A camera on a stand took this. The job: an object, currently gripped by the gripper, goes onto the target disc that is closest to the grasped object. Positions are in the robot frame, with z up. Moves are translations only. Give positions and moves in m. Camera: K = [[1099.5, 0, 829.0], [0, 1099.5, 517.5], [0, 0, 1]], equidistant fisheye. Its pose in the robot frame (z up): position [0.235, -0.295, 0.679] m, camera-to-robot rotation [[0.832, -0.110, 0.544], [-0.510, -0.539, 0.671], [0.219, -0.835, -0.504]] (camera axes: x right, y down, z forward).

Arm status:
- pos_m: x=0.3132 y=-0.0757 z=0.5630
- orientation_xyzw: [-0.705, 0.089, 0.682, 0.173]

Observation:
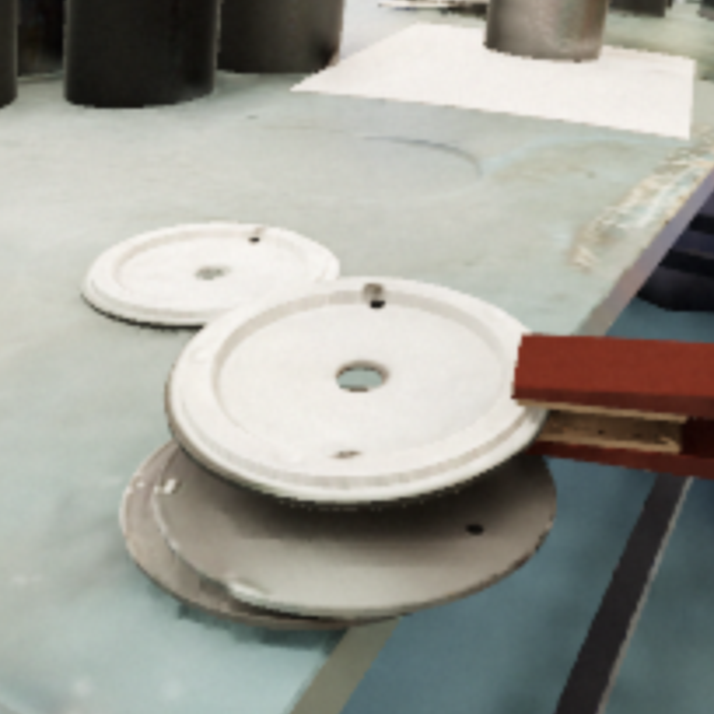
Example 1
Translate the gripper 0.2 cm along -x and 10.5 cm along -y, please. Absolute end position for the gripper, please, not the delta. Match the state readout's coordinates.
x=0.3112 y=-0.1807 z=0.5630
